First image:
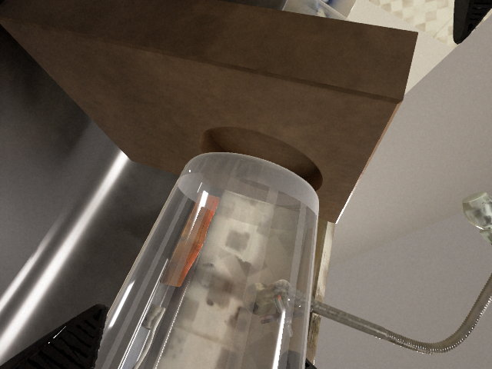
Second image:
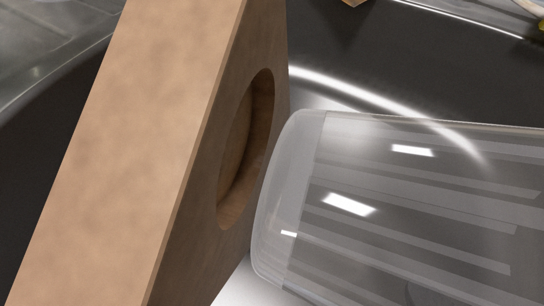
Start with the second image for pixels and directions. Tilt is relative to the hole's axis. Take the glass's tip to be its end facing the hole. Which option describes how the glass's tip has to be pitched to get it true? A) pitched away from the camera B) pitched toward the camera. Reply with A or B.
B
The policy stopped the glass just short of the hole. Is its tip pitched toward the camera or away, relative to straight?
Its tip is pitched away from the camera.
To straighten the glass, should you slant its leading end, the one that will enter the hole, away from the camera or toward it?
toward
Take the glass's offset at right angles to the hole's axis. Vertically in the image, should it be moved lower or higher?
Higher
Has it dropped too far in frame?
Yes
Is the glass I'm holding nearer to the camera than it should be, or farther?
It's nearer than it should be.
